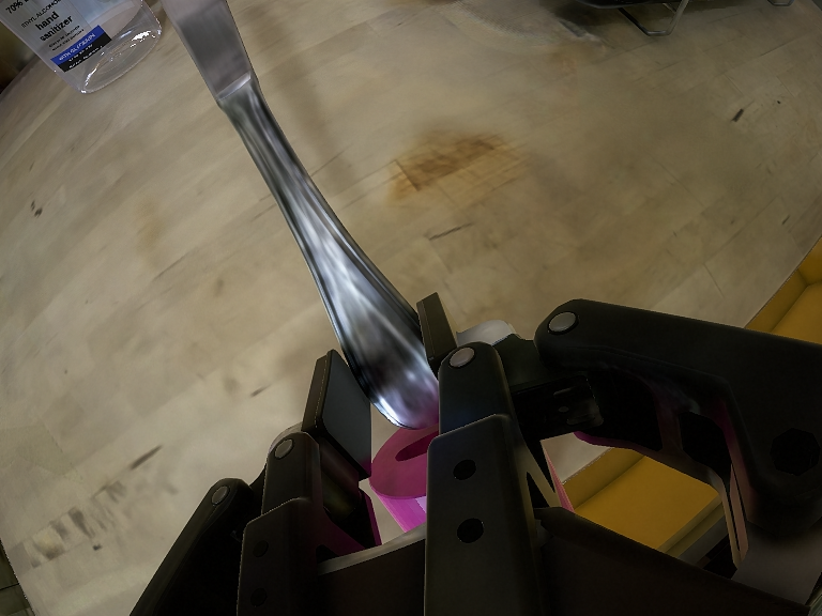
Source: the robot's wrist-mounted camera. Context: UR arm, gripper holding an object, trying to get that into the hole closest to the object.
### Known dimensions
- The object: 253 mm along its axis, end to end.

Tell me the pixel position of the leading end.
(435, 423)

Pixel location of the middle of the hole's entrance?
(441, 437)

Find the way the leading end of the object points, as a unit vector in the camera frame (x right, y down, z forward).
[0.50, 0.85, 0.15]

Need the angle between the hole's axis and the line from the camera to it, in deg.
64

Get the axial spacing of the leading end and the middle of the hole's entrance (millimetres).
2

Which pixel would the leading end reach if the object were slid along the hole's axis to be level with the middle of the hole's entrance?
(439, 429)

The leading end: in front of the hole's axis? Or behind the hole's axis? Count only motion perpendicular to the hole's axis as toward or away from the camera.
behind

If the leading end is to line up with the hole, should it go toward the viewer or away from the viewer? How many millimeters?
6 mm toward

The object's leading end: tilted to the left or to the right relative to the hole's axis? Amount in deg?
1° right

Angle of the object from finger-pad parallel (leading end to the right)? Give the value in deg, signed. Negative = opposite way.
0
